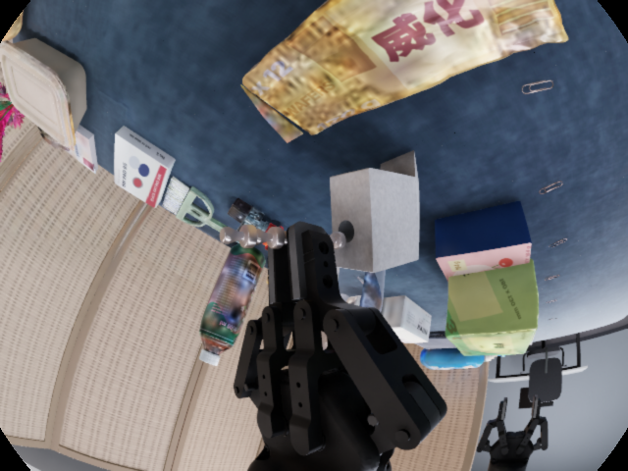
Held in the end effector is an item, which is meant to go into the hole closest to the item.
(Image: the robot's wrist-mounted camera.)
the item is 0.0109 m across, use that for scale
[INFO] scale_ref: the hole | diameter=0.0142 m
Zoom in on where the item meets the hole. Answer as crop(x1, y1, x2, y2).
crop(300, 180, 400, 280)
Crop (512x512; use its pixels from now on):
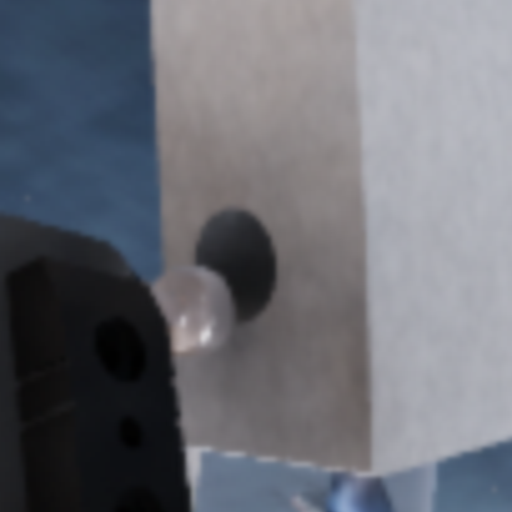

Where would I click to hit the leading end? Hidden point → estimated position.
(201, 312)

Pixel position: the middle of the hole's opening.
(234, 265)

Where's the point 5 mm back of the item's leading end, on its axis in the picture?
(175, 311)

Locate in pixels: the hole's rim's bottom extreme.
(240, 323)

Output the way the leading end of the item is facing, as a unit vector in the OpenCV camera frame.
[0.72, 0.04, 0.70]

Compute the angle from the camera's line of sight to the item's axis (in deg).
40 degrees

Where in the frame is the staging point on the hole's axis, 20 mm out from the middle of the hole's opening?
(108, 276)

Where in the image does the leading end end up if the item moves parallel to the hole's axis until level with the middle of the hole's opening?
(217, 310)

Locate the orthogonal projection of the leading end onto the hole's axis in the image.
(218, 267)

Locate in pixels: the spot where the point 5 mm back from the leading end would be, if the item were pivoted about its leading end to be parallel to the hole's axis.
(171, 315)

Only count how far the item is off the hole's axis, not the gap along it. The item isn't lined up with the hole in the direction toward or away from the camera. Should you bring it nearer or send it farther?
Nearer

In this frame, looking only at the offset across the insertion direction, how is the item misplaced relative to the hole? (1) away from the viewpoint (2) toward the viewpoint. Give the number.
1
